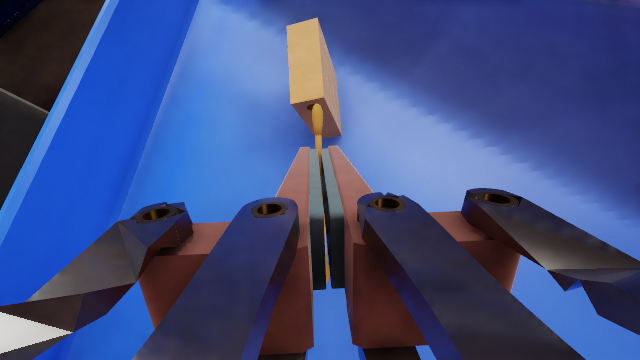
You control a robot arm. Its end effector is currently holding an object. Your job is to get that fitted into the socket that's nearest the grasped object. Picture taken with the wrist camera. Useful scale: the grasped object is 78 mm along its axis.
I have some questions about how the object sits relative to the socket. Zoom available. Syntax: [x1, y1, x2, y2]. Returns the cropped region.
[230, 60, 360, 190]
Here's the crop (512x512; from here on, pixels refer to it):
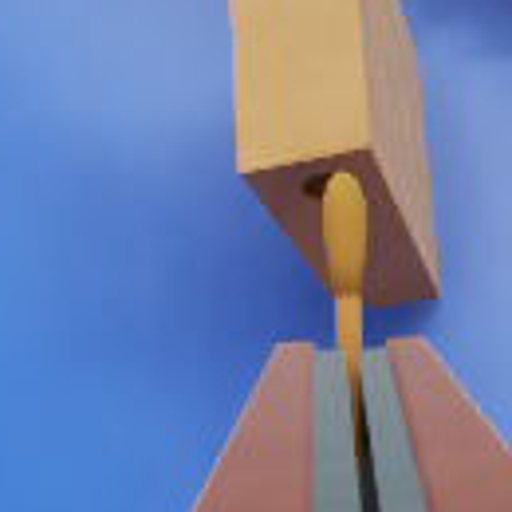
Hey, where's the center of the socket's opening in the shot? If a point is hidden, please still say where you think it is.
x=328, y=186
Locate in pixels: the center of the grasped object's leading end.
x=342, y=173
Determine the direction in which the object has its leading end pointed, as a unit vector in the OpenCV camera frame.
[-0.04, -1.00, -0.04]
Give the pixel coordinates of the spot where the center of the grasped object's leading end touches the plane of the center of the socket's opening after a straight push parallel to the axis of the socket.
x=340, y=146
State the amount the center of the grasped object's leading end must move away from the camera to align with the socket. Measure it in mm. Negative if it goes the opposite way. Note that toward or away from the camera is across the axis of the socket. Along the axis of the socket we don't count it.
+8.6
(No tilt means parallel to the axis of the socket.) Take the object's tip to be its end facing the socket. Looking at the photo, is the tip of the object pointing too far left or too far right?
It's pointing too far right.
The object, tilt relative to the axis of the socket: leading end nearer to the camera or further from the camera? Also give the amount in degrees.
Nearer, 15°
